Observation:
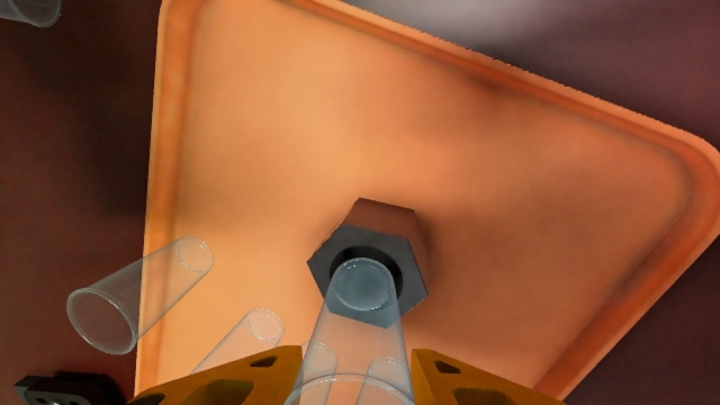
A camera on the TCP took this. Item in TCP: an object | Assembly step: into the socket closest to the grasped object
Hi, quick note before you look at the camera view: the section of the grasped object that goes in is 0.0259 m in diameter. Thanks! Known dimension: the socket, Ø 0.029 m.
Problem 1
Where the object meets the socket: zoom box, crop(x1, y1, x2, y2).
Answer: crop(210, 155, 460, 405)
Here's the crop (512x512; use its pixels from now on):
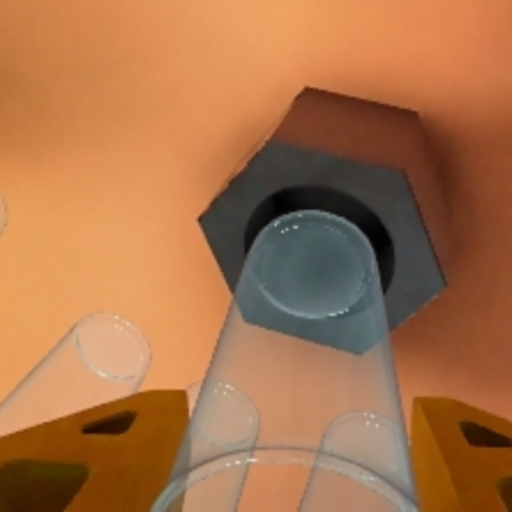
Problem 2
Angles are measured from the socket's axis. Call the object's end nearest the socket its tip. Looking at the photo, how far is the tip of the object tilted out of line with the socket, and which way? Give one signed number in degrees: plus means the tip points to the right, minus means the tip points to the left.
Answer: -9.5°
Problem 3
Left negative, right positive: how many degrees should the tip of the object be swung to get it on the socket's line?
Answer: 9.5°
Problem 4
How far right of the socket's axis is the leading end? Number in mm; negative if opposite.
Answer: -0.2
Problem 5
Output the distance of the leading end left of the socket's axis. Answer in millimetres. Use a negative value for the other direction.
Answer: +0.2
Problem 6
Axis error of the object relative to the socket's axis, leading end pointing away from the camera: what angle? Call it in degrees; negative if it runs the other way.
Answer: +3.6
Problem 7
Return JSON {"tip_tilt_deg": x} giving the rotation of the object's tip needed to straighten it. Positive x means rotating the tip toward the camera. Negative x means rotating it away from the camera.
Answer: {"tip_tilt_deg": 3.6}
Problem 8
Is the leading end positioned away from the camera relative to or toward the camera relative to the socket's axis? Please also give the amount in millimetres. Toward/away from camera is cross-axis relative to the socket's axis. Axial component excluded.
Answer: Away, 0.2 mm
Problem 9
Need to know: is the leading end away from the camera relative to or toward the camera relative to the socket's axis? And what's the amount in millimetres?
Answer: Away, 0.2 mm
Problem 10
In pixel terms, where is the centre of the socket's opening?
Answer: (317, 254)
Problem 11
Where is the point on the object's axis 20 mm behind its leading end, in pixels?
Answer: (305, 342)
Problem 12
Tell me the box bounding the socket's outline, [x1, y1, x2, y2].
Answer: [243, 184, 394, 318]
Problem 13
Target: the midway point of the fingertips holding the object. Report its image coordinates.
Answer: (295, 423)
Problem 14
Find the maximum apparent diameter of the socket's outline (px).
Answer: 156 px
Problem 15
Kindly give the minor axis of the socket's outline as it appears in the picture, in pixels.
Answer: 128 px
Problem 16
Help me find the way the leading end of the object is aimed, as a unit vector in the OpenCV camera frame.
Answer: [0.06, -0.35, 0.93]
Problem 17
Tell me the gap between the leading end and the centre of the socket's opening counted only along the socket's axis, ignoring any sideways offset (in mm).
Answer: 3.8 mm
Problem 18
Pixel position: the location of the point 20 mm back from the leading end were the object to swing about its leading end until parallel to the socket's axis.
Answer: (283, 340)
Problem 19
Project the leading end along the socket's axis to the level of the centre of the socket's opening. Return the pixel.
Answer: (316, 254)
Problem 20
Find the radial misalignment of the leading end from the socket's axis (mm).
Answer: 0.2 mm
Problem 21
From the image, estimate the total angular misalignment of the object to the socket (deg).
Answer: 10.2 degrees
